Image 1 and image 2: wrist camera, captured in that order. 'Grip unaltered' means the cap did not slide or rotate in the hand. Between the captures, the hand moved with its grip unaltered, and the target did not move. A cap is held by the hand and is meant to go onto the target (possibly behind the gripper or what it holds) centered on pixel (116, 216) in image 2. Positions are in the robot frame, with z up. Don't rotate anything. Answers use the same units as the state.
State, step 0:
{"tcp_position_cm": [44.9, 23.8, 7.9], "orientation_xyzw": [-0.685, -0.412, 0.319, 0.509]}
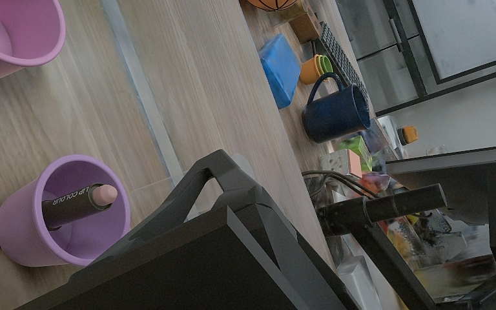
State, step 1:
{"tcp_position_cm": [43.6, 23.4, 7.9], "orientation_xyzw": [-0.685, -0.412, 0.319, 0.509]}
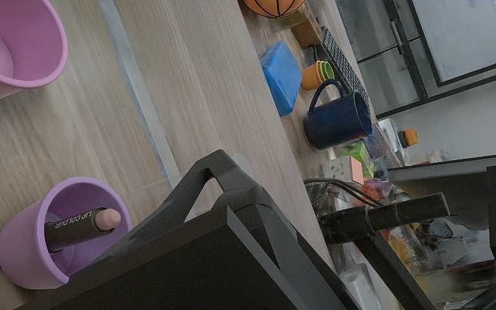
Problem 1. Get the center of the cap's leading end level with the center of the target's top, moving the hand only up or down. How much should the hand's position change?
[0.0, 0.0, -2.2]
